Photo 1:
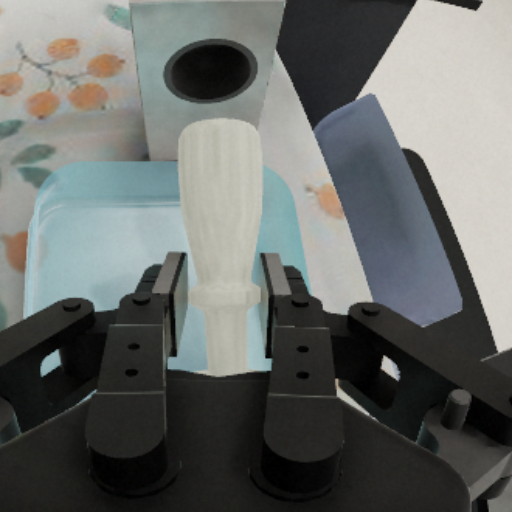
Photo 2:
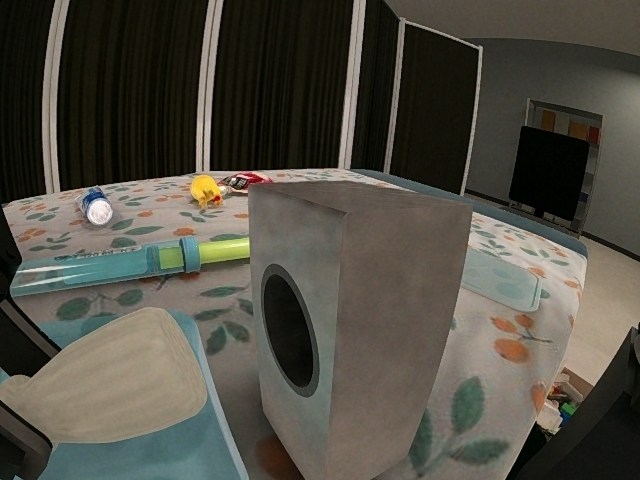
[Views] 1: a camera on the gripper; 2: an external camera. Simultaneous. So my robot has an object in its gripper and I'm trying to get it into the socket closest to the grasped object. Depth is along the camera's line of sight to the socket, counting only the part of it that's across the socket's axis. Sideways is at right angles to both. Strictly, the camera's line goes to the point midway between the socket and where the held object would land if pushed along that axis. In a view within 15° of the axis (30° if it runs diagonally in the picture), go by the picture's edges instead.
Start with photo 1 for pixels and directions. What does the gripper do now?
Tilt the object's rear end 6° to the right and 17° toward the viewer, pivoting on its leading end. Then guide it straight in.
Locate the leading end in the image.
[219, 129]
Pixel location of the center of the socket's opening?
[210, 73]
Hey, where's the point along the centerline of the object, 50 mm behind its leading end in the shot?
[223, 264]
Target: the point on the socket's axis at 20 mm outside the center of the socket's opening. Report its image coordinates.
[216, 111]
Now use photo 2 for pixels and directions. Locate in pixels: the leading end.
[184, 355]
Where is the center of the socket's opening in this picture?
[284, 332]
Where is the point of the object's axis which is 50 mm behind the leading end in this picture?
[50, 408]
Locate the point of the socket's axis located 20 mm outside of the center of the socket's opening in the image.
[215, 348]
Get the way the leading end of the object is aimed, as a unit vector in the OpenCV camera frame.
[0.86, -0.38, 0.33]
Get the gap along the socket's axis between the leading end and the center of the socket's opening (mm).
29 mm
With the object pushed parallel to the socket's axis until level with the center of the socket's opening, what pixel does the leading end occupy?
[284, 333]
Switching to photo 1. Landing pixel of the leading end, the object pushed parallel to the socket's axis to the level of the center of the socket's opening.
[210, 74]
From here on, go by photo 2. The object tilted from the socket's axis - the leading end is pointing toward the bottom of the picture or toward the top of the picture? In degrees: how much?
up, 12°
